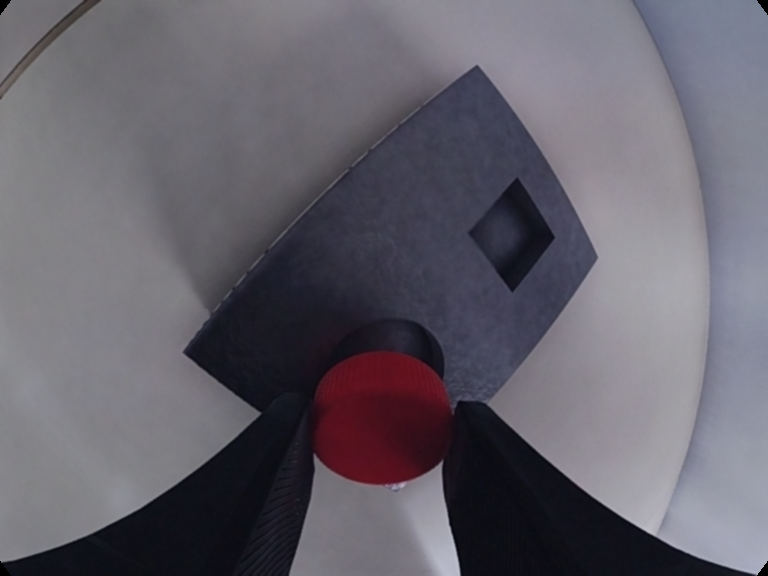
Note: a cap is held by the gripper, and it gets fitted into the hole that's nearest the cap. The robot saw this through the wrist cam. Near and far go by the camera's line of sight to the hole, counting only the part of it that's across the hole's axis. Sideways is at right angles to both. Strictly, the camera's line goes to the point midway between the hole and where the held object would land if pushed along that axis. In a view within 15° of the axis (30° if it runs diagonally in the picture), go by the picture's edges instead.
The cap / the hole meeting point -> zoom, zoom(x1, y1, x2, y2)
zoom(260, 210, 550, 500)
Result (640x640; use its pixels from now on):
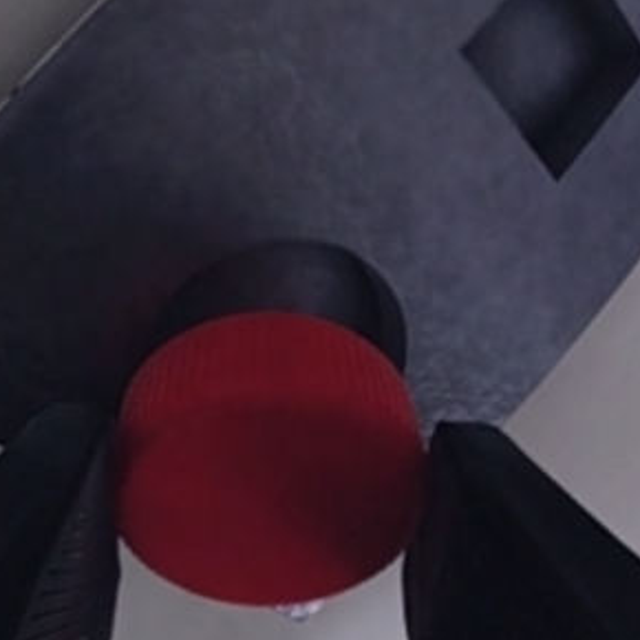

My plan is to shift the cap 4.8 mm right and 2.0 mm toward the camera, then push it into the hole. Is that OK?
Not yet. Tilt the cap's tail end 17.1 degrees right, pivoting on its leading end. Then make that move, and slide it straight in.

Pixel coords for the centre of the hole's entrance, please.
(280, 373)

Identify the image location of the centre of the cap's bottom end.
(267, 438)

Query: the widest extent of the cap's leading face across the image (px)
293

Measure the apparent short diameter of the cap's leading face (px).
224

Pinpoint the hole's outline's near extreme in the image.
(212, 260)

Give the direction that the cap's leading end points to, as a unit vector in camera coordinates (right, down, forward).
[-0.02, -0.31, 0.95]

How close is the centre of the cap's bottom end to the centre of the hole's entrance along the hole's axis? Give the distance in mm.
6.2 mm

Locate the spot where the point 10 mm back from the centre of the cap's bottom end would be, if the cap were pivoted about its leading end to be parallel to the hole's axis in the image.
(299, 492)

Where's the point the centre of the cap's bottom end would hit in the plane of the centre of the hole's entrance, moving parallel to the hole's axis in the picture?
(250, 409)
